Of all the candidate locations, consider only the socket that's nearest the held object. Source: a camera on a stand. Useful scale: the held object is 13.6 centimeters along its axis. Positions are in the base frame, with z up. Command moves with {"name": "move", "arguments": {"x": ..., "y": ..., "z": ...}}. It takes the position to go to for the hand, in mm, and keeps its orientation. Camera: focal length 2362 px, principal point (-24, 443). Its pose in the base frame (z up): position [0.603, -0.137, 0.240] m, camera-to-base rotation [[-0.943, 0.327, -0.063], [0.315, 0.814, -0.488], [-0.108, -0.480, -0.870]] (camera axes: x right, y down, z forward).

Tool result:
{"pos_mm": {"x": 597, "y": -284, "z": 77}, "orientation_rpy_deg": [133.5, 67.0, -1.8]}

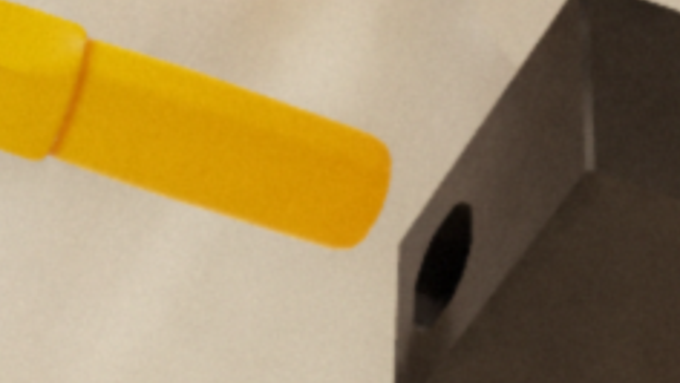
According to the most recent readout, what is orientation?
[133.5, 67.0, -1.8]

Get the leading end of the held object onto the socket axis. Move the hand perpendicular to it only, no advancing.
{"name": "move", "arguments": {"x": 599, "y": -280, "z": 77}}

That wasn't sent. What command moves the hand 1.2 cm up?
{"name": "move", "arguments": {"x": 597, "y": -284, "z": 89}}
